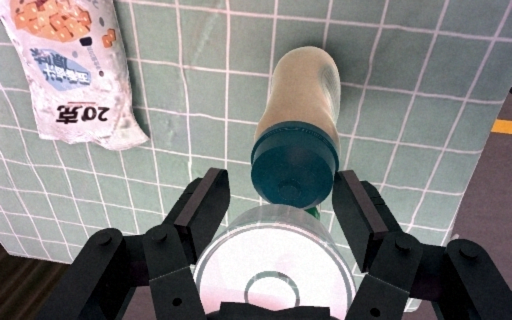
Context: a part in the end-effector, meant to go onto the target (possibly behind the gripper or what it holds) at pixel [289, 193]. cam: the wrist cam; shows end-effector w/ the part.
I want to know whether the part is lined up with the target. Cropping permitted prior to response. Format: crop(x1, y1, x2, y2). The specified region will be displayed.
crop(180, 90, 410, 320)
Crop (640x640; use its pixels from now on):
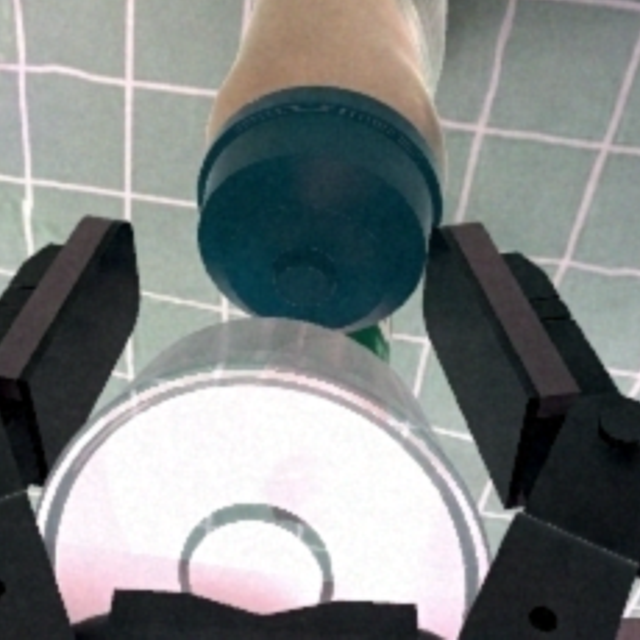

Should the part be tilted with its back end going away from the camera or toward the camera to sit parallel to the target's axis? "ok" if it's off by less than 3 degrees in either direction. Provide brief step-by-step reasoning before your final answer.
If it were straight, the part would be seen about 52° from end-on
It's seen about 27° from end-on
Its back end leans 52 - 27 = 25° toward the camera, so its leading end points away from the camera
Answer: Away

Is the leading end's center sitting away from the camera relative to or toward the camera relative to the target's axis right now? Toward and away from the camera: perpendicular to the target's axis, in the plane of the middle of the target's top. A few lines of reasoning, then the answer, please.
Leading end at (269, 477), target at (303, 287)
Gap along the axis ≈ 43.0 mm
Pushed straight on, it lands at (302, 280)
Its miss has a component of 6.7 px toward the camera
Scale that way ≈ 4.24 px/mm
Offset = 6.7 / 4.24 = 1.6 mm
Answer: Toward

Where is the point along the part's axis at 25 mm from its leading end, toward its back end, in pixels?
(255, 577)
